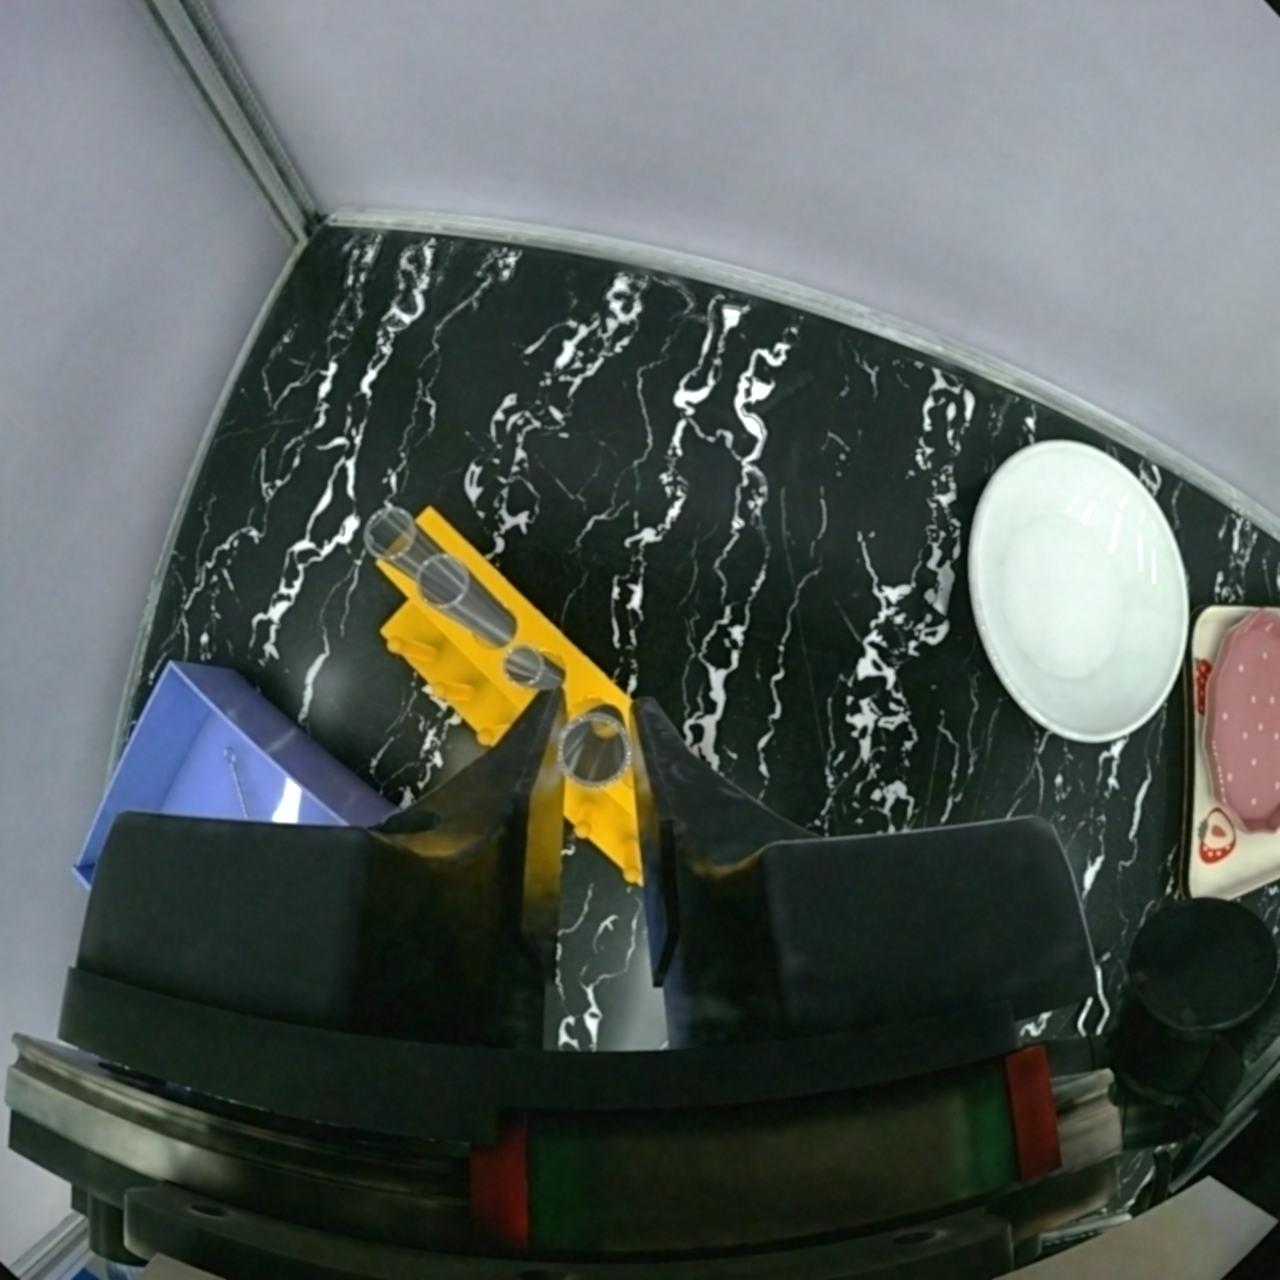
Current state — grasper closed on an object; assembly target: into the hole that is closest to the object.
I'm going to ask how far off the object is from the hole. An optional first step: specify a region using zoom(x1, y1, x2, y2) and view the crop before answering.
zoom(540, 660, 680, 800)
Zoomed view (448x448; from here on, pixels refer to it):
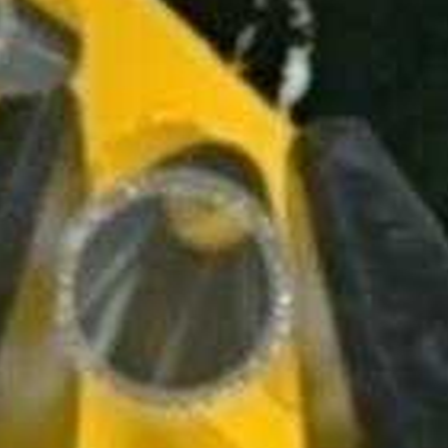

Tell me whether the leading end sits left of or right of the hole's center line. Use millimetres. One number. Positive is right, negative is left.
7

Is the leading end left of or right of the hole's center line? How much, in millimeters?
Right, 7 mm

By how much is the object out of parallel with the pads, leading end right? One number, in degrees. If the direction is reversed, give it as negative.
-0.1

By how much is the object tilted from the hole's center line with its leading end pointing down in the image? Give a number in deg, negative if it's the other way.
-1.1

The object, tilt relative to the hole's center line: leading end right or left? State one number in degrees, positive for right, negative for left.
0.1

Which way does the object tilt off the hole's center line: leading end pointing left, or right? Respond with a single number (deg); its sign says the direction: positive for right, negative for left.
0.1

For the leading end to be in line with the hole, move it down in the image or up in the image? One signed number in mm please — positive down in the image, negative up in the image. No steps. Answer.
1

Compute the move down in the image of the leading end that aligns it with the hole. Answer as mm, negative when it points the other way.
1

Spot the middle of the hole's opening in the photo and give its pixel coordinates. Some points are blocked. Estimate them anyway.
[167, 194]

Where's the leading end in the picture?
[212, 194]

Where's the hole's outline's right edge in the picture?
[245, 194]

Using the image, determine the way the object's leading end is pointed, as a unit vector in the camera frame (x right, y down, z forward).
[-0.03, 0.08, 1.00]

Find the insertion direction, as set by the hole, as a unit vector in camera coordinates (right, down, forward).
[-0.04, 0.10, 0.99]

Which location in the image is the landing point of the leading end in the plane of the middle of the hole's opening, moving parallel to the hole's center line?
[215, 191]
